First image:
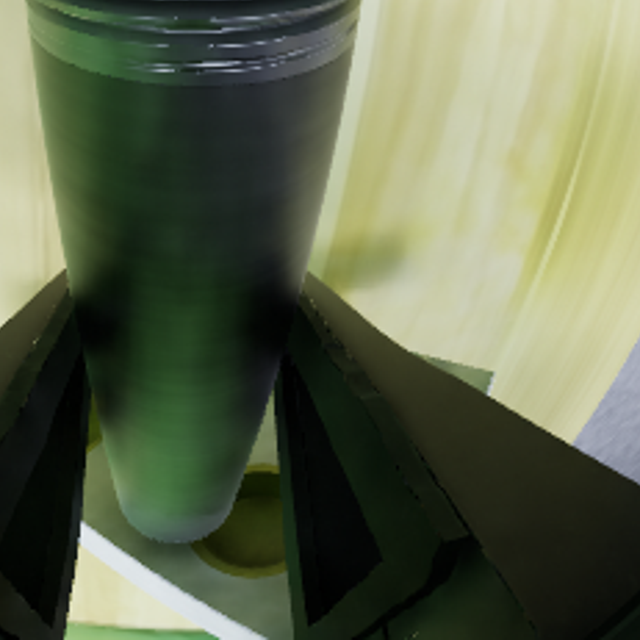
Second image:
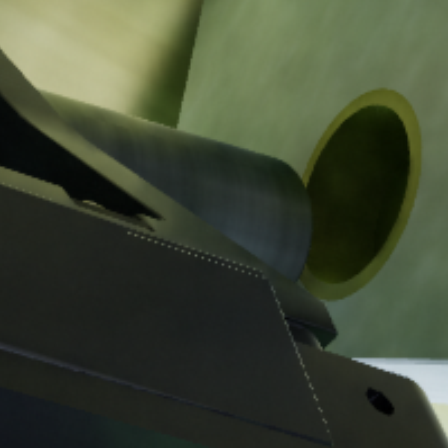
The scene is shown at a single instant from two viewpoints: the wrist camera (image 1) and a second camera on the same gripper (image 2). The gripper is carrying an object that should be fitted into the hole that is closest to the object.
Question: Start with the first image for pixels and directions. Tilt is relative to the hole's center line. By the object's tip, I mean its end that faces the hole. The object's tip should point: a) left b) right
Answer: b
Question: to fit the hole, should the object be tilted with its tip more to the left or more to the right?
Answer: right
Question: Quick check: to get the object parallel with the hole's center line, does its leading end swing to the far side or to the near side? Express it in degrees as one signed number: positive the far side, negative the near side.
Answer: -16
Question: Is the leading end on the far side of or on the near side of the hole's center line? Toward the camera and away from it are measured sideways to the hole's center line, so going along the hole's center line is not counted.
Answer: Far side
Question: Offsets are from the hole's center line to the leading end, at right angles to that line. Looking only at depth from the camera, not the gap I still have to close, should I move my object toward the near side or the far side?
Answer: Toward the near side.
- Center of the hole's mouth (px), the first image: x=256, y=517
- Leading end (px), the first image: x=176, y=490
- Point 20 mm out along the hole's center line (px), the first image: x=254, y=480
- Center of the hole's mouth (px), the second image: x=350, y=193
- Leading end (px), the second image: x=252, y=235
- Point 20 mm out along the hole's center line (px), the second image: x=242, y=160
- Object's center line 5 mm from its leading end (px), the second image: x=231, y=230
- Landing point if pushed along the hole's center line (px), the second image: x=283, y=245
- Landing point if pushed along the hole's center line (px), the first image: x=179, y=501
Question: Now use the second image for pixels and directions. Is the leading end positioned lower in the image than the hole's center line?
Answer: Yes
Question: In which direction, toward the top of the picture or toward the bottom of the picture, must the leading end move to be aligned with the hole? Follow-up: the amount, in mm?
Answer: Up, 13 mm
